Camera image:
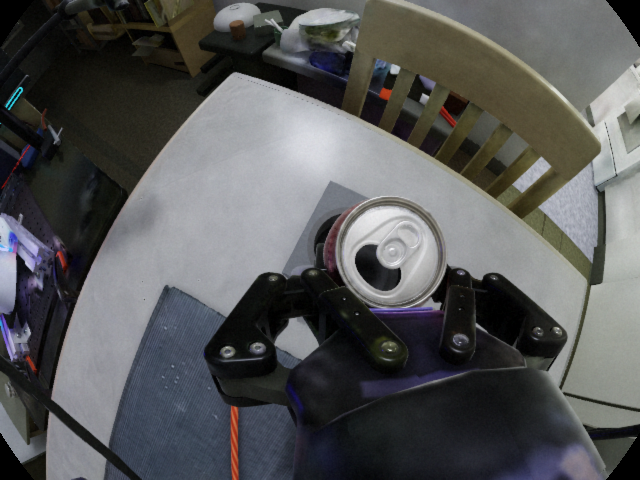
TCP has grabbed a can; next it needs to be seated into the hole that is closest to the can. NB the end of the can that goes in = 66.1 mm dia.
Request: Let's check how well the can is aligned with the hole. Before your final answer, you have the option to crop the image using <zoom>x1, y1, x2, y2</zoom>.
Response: <zoom>300, 190, 490, 380</zoom>
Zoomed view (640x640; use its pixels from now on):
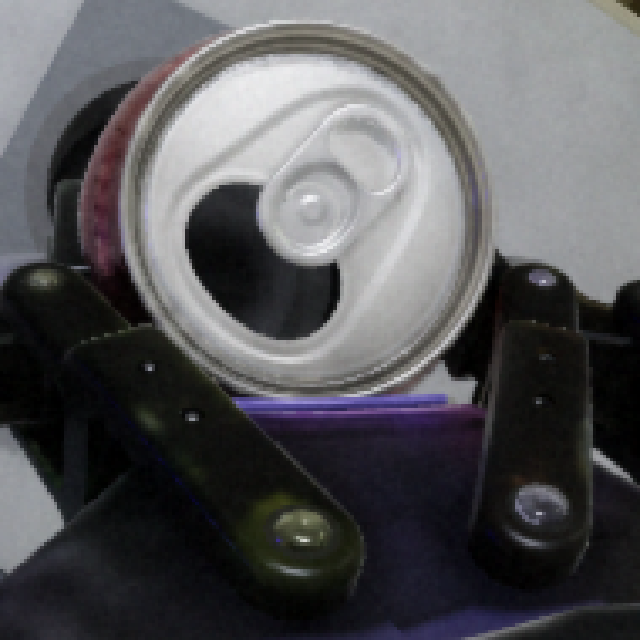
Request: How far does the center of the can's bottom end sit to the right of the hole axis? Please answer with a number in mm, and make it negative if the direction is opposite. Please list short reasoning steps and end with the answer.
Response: Lower end at (210, 277), hole at (166, 190)
Gap along the axis ≈ 3.2 mm
Pushed straight in, it lands at (208, 278)
Its miss has a component of 39.9 px to the right
Scale that way ≈ 3.53 px/mm
Offset = 39.9 / 3.53 = 11.3 mm
So: 11.3
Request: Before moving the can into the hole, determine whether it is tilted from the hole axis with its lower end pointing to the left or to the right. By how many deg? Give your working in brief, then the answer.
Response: Lower end at (210, 277)
50 mm back along its center line: (239, 259)
If it were straight, that would be at (253, 252)
The difference has a component of 14.4 px to the left
At about 4.45 px/mm, that's 14.4 / 4.45 = 3.2 mm
Its top leans asin(3.2 / 50) = 4° that way, so its lower end points to the right
So: 4° right
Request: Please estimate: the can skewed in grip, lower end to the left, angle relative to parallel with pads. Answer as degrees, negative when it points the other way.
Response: 0
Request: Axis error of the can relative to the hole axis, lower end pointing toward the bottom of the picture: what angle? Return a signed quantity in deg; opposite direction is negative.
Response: -2
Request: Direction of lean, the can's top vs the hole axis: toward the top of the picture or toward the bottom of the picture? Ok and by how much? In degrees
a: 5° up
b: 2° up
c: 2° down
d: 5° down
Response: c
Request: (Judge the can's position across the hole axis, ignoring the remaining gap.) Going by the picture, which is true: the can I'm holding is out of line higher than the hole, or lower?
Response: lower
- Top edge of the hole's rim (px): (163, 77)
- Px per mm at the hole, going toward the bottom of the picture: 3.5
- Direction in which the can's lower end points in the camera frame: [0.04, 0.20, 0.98]
